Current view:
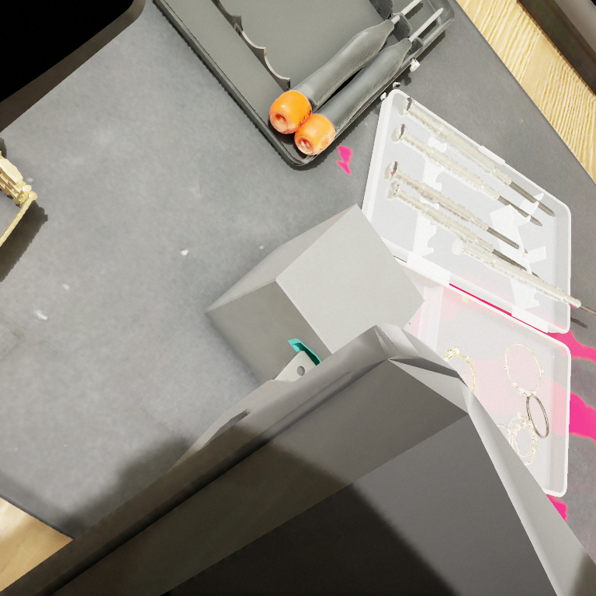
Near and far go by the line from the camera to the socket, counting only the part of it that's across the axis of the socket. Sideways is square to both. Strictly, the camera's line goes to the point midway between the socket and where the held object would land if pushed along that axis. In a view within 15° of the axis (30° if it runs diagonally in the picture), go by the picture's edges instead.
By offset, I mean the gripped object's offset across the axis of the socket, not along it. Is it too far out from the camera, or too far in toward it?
Too far in toward the camera, 2 mm.
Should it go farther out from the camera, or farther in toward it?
Farther out from the camera, 2 mm.
